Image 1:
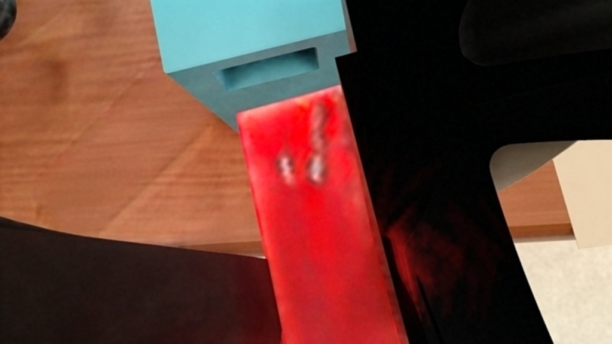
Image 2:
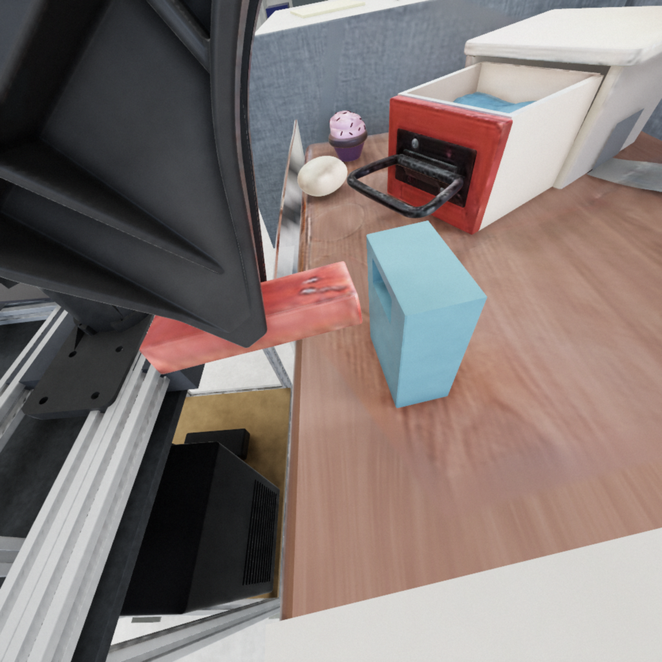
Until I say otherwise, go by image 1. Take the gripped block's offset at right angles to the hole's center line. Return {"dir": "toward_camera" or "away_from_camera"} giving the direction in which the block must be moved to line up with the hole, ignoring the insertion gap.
{"dir": "away_from_camera"}
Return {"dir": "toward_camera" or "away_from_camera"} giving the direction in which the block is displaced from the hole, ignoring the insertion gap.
{"dir": "toward_camera"}
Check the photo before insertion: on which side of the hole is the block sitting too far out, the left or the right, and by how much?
The right, 4.9 mm
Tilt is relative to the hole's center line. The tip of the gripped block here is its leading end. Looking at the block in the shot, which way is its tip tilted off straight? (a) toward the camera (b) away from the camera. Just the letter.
a
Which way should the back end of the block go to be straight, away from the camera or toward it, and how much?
Toward the camera, 2 degrees.
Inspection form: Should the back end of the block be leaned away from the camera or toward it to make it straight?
The back end should be leaned 2° toward the camera.
